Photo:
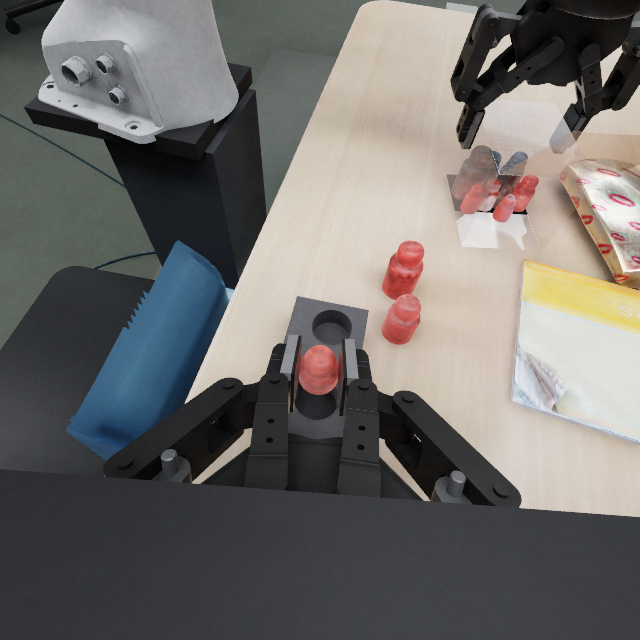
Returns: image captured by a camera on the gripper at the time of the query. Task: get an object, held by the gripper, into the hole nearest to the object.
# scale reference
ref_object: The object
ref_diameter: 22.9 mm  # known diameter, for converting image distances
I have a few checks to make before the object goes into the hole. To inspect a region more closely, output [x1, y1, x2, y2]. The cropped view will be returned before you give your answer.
[240, 330, 370, 460]
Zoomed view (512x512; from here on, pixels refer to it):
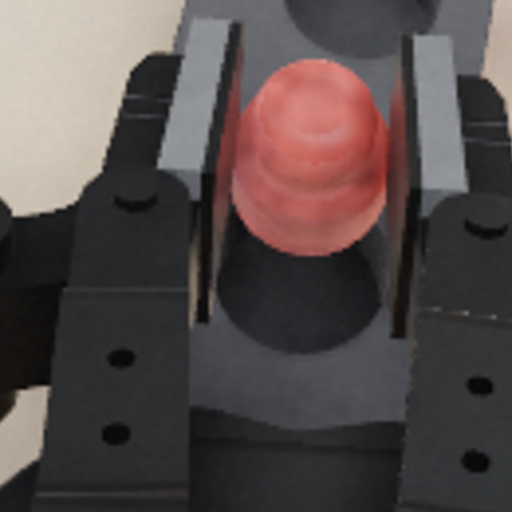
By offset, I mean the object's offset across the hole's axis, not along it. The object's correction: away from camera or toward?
Toward the camera.
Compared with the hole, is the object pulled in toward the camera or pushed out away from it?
Pushed out
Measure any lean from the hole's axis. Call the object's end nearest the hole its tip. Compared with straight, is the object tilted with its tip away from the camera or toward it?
It's tilted with its tip away from the camera.
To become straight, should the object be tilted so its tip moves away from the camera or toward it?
It should be tilted so its tip moves toward the camera.
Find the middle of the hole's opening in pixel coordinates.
[301, 265]
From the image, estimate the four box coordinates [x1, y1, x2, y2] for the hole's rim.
[211, 183, 390, 353]
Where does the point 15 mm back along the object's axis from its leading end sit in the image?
[312, 145]
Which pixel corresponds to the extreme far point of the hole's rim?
[311, 183]
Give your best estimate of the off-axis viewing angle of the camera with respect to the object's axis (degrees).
18
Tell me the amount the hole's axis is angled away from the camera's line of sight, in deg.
20
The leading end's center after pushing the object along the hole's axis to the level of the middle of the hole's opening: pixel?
[300, 247]
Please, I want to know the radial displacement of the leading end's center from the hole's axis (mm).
3.0
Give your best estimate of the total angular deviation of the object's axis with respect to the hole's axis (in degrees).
5
